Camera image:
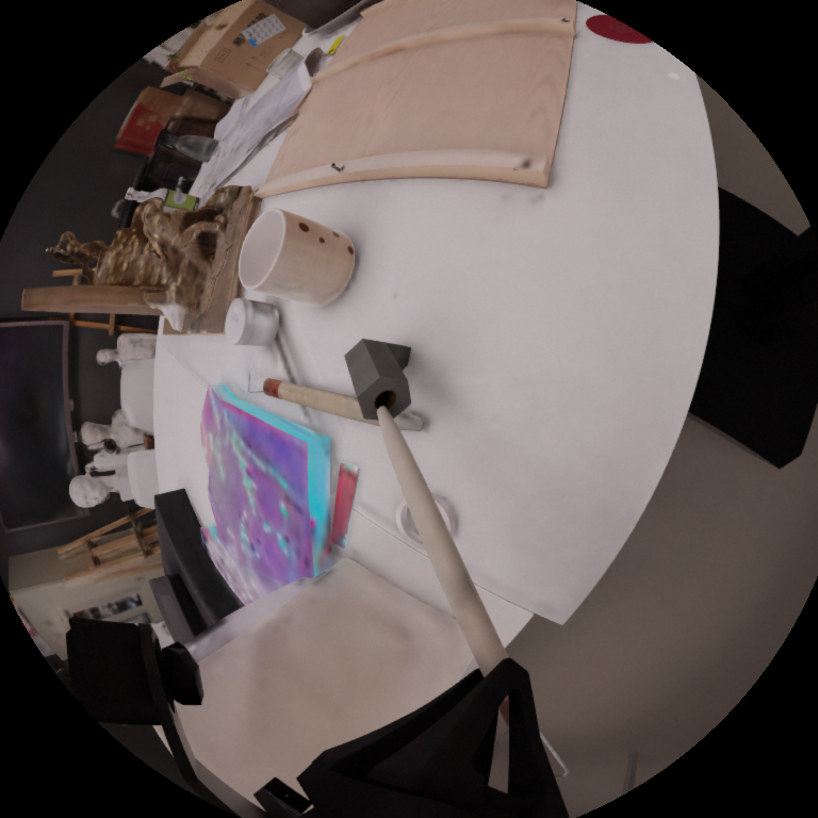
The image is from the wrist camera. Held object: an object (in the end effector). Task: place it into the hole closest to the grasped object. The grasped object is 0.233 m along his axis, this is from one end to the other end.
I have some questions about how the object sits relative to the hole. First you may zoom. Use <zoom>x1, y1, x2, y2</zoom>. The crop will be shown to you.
<zoom>340, 370, 450, 480</zoom>
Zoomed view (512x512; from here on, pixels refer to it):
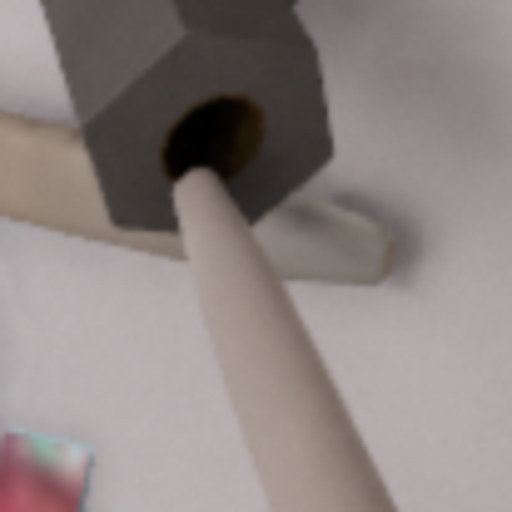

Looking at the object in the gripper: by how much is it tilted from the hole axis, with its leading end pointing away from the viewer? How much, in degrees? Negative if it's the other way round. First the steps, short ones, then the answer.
Leading end at (192, 181)
30 mm back along its center line: (259, 340)
If it were straight, that would be at (252, 327)
The difference has a component of 16.1 px away from the viewer
At about 5.29 px/mm, that's 16.1 / 5.29 = 3.0 mm
Its tail end leans asin(3.0 / 30) = 6° that way, so its leading end points toward the viewer
So: -6

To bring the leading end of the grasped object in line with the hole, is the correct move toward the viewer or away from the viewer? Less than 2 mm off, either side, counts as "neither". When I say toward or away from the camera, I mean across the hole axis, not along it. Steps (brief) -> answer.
Leading end at (192, 181), hole at (213, 143)
Gap along the axis ≈ 1.2 mm
Pushed straight in, it lands at (190, 176)
Its miss has a component of 22.0 px away from the viewer
Scale that way ≈ 5.4 px/mm
Offset = 22.0 / 5.4 = 4.1 mm
So: Toward

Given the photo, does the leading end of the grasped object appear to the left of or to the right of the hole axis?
Left

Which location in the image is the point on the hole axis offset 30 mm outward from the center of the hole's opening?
(275, 285)

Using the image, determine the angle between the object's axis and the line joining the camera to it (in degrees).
47°

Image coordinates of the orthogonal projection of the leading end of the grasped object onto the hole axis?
(215, 148)
